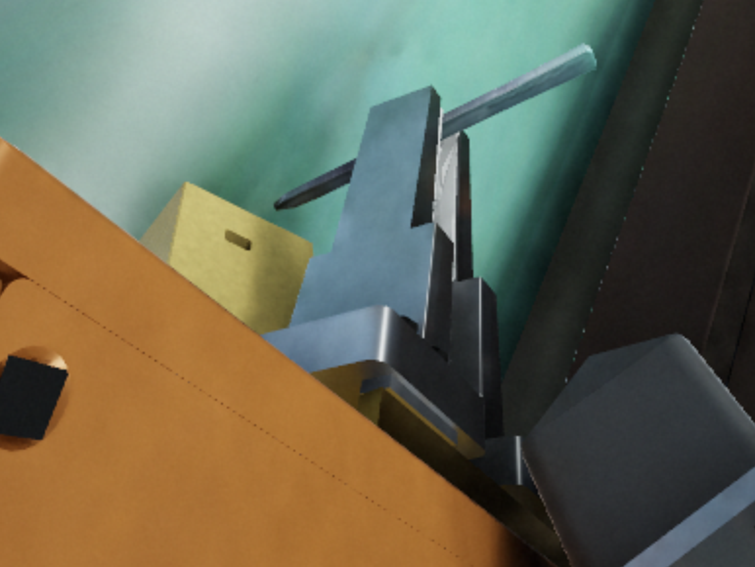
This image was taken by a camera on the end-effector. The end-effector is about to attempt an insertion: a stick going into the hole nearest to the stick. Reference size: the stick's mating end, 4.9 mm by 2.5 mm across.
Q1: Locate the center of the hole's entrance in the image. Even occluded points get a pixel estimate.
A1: (238, 240)
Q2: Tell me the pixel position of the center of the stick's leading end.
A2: (275, 207)
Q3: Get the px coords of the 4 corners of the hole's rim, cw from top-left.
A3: (225, 228), (251, 240), (251, 252), (224, 239)
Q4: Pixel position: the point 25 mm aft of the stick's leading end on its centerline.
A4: (368, 162)
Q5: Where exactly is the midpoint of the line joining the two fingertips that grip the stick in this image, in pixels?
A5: (420, 126)
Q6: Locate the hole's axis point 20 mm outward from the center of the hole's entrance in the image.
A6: (291, 171)
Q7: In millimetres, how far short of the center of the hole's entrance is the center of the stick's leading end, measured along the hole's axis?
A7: 8.1 mm
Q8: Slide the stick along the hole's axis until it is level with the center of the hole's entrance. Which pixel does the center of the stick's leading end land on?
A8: (255, 233)
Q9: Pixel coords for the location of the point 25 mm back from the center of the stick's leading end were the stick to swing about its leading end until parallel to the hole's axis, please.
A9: (340, 124)
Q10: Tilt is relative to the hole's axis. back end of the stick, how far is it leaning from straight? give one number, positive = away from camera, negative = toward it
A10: -5°
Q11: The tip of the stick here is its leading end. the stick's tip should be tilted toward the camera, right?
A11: yes
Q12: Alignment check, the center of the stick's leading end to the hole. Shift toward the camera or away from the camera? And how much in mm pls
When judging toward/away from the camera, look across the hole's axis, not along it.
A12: Toward, 6.8 mm
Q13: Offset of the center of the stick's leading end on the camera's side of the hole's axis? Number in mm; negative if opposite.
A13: -6.8
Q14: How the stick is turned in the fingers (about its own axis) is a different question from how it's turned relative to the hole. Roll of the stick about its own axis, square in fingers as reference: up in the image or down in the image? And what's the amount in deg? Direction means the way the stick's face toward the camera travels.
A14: Hard to tell from this view: probably between 6° up and 33° down. I'd look again from closer, or from another side.
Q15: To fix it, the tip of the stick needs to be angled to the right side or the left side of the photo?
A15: It needs to be angled to the right side.
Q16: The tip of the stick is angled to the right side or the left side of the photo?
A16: It is angled to the left side.
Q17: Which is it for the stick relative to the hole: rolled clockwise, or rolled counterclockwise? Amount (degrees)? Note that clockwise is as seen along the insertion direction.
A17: Hard to tell from this view: probably between 21° clockwise and 18° counterclockwise. A closer look or another angle would help.
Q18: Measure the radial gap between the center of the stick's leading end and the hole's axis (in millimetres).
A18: 7.1 mm
